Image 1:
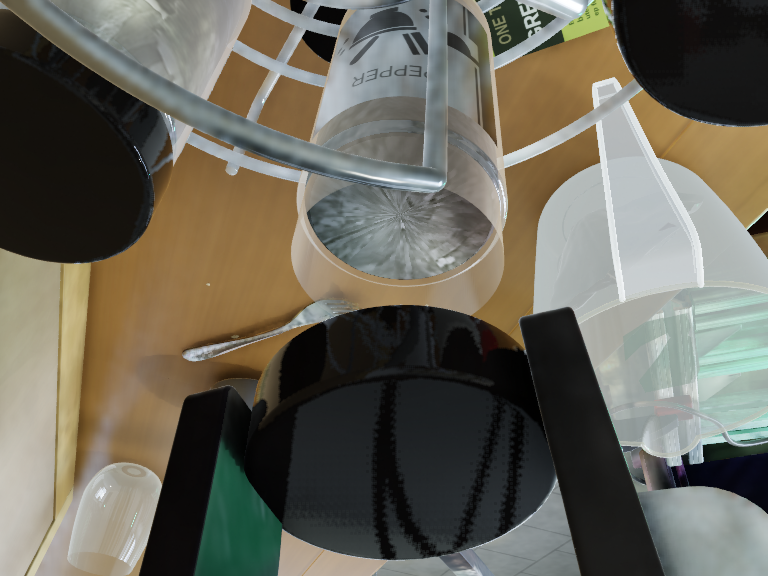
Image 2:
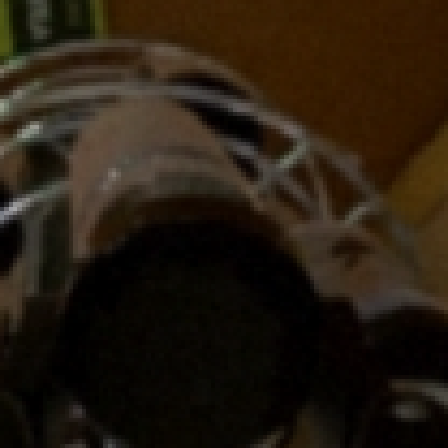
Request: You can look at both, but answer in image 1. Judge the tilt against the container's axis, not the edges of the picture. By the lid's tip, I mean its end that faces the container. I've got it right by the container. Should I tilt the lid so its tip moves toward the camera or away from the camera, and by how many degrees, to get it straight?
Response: Tip toward the camera, 7.3°
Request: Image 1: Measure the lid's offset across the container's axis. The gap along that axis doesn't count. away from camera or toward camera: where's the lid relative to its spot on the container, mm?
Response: away from camera, 1.4 mm
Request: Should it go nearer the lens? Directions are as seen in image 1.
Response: Yes
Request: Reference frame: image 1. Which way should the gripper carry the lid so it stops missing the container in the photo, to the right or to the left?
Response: It should carry it to the left.
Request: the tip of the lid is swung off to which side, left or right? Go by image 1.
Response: left
